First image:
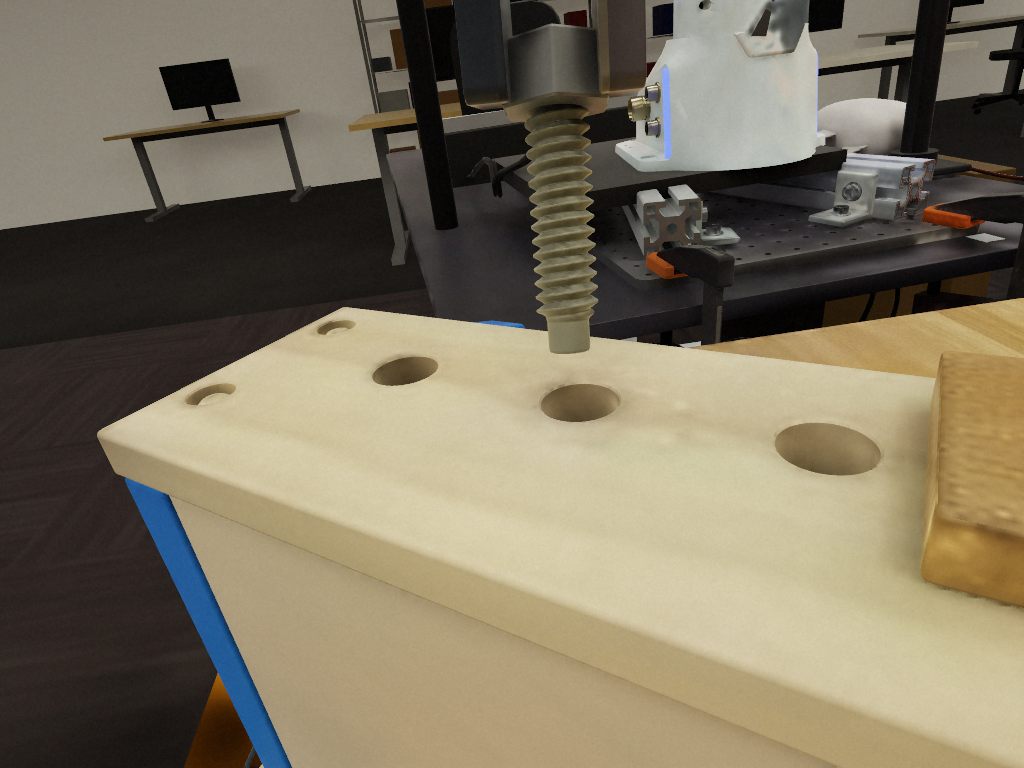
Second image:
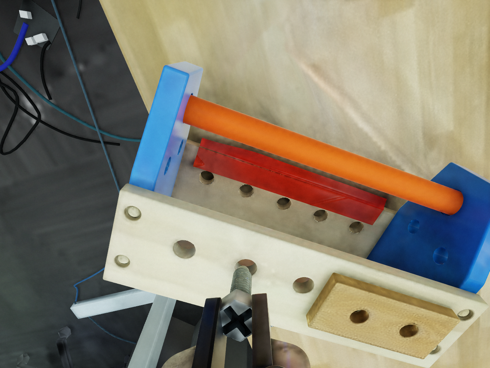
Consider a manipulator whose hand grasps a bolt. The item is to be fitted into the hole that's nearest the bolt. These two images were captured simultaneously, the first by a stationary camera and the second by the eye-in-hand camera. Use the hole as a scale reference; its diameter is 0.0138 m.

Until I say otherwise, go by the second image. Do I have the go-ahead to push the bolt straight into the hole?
No. Tilt the bolt's back end 17 degrees farther from the camera, pivoting on its leading end. Move the bolt 1.8 mm right and 4.5 mm farther from the camera. Then guide it straight in.
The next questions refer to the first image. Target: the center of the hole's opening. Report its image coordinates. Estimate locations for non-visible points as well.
(579, 400)
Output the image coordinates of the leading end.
(569, 351)
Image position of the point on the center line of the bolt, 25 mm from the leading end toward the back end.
(561, 208)
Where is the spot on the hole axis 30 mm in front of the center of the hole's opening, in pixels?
(566, 234)
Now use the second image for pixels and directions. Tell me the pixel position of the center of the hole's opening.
(245, 268)
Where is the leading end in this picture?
(242, 270)
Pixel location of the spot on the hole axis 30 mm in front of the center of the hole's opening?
(245, 306)
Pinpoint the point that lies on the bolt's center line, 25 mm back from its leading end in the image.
(240, 291)
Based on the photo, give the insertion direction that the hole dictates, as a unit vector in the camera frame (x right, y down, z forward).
[0.02, -0.42, 0.91]
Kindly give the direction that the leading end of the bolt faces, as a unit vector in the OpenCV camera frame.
[0.04, -0.13, 0.99]
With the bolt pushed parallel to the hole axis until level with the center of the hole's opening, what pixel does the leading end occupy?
(243, 262)
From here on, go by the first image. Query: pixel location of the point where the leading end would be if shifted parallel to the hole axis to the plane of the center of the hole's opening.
(572, 388)
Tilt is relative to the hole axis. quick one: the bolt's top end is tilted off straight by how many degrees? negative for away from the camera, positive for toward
-17°
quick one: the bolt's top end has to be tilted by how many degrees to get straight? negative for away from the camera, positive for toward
+17°
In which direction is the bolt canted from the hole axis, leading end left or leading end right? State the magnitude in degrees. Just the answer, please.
1 degree left
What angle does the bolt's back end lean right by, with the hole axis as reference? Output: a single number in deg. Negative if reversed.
+1
